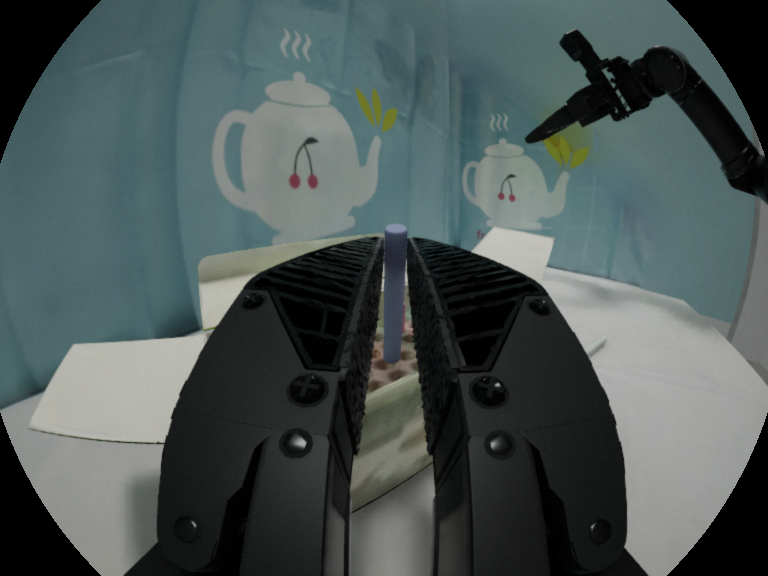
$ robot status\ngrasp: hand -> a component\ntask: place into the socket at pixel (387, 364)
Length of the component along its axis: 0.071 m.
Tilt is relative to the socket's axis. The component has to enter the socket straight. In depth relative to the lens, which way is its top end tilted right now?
Toward the lens
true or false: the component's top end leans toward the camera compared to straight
true
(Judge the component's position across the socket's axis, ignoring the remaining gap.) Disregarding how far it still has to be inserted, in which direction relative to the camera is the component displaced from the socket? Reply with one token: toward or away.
away
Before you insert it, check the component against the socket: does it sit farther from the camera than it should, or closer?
Farther
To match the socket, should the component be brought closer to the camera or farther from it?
Closer
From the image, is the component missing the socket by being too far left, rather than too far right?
No
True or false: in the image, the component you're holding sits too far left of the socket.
False
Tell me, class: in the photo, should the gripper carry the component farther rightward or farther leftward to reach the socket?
It should carry it farther leftward.
